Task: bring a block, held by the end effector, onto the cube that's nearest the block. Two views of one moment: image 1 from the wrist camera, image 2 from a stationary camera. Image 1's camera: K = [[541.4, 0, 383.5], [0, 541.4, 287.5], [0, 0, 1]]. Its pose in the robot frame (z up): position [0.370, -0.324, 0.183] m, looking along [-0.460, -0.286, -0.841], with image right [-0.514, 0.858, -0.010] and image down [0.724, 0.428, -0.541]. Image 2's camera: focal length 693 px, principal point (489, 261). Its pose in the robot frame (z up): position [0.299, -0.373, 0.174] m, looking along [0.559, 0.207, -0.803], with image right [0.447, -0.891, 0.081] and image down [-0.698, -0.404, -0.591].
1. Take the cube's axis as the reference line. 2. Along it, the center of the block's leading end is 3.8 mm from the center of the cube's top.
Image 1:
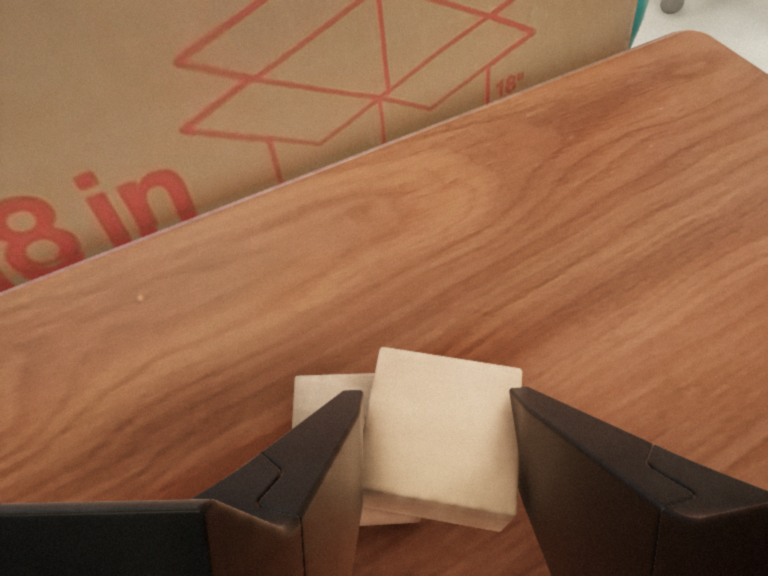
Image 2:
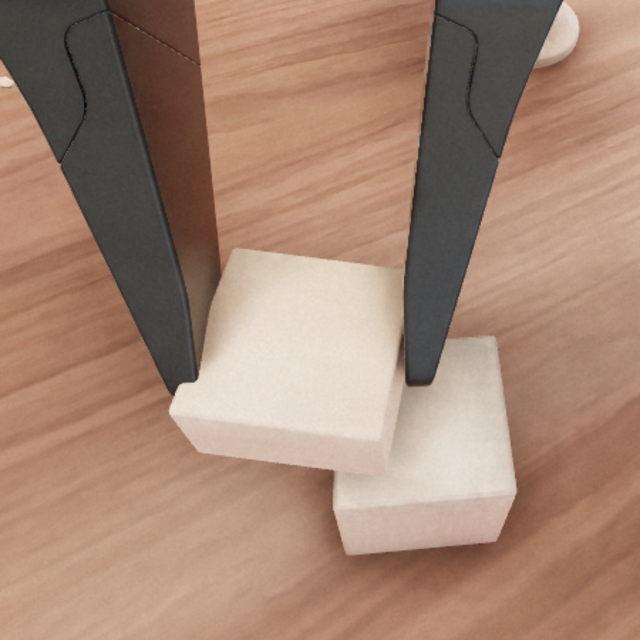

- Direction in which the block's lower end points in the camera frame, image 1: [0.01, 0.56, 0.83]

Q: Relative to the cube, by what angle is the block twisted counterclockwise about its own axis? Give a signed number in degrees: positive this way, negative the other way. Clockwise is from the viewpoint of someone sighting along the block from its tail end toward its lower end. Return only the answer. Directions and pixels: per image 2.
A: -12

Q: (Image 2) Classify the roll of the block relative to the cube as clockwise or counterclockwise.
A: Clockwise

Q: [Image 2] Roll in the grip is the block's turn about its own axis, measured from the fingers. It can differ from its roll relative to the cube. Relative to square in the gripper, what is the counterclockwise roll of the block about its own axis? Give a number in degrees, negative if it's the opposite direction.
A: -11
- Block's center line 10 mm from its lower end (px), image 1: (439, 433)
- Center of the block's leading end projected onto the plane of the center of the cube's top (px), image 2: (317, 391)
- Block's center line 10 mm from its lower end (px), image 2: (306, 352)
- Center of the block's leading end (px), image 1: (436, 448)

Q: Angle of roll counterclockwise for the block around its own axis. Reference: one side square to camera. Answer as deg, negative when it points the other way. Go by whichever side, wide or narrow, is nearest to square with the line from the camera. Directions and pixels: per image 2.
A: -28

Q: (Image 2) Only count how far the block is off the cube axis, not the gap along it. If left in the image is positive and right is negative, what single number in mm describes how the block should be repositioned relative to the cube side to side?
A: -16.6 mm

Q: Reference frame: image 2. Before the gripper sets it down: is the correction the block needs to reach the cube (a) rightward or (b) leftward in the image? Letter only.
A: a
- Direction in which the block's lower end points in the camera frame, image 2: [-0.08, 0.58, 0.81]
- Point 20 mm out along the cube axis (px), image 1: (349, 399)
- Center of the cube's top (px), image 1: (355, 432)
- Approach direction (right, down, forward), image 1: [0.01, 0.54, 0.84]
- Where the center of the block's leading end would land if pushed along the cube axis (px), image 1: (435, 454)
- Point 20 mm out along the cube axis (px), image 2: (422, 356)
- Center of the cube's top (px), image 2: (421, 413)
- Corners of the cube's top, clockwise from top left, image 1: (294, 374), (415, 369), (424, 499), (286, 504)
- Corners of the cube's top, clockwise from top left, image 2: (335, 342), (497, 333), (518, 494), (332, 510)
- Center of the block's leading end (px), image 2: (314, 381)

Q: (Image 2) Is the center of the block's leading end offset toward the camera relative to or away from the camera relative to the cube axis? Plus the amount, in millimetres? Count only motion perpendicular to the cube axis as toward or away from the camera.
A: Away, 7.3 mm

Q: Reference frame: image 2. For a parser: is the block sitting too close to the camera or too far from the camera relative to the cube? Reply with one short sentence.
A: It is too far from the camera.
